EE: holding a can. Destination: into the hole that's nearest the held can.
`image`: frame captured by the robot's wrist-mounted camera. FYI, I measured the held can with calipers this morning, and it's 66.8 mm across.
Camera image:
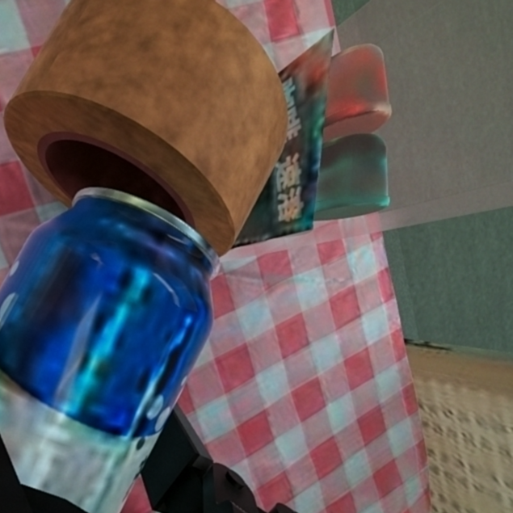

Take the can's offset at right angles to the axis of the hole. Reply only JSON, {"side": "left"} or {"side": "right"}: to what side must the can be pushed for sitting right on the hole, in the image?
{"side": "left"}
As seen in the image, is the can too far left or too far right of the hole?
Too far right
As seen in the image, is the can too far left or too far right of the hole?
Too far right
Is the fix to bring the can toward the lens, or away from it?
Away from the lens, 31.1 mm.
